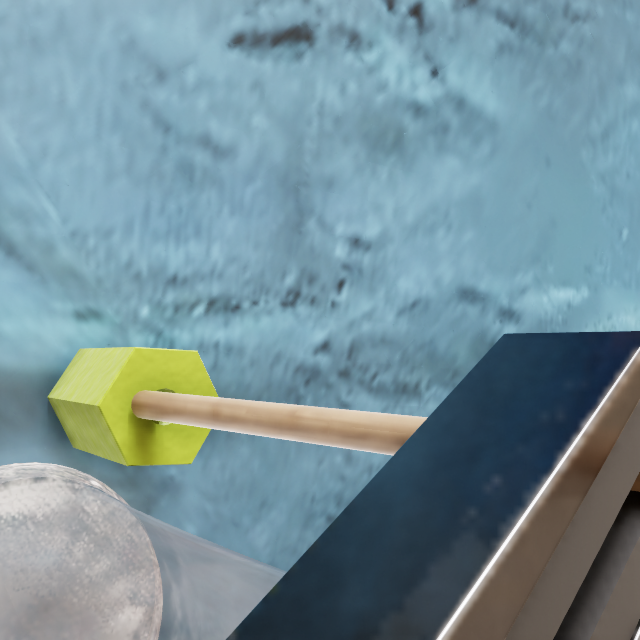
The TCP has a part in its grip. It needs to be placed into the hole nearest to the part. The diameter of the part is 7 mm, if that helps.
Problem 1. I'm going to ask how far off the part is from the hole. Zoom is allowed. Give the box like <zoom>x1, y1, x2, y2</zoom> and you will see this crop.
<zoom>60, 340, 200, 480</zoom>
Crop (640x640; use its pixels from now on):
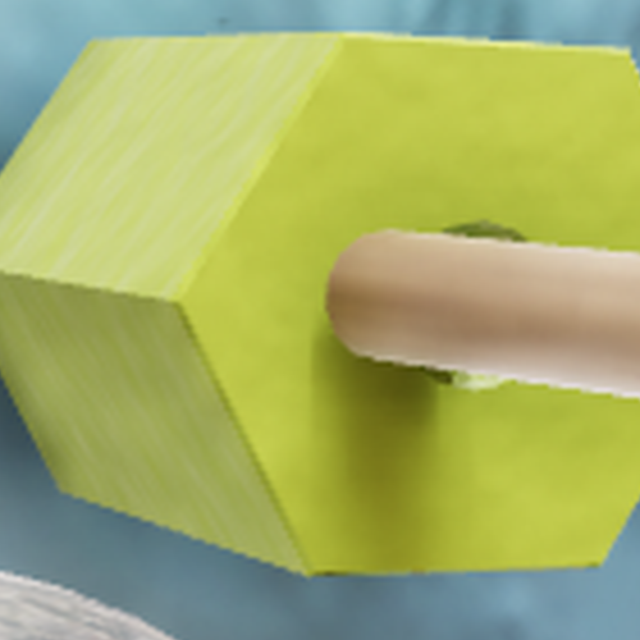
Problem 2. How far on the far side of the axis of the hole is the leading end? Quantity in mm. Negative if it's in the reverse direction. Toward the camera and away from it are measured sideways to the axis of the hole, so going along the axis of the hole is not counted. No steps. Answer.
-6.1
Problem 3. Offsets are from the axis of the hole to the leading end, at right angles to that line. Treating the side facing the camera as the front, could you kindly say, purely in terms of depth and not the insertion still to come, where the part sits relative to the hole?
In front of it
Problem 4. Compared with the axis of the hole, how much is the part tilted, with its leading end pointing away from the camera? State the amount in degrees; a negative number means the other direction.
-8
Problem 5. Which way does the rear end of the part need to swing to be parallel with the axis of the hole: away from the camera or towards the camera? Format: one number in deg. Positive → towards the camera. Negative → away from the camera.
+8
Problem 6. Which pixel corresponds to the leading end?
[377, 293]
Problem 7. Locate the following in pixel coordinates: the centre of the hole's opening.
[477, 305]
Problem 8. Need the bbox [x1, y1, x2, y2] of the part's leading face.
[320, 229, 433, 358]
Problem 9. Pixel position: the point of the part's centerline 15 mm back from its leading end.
[524, 311]
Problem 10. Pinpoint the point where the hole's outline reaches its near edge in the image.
[397, 294]
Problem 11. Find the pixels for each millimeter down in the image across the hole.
18.2
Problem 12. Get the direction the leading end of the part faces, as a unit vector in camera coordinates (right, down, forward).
[-0.67, 0.02, 0.74]
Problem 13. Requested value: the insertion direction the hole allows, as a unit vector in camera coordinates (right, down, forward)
[-0.56, 0.04, 0.83]
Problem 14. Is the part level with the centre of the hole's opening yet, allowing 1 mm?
Yes
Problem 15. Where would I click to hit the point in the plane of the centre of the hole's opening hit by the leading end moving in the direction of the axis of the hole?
[372, 293]
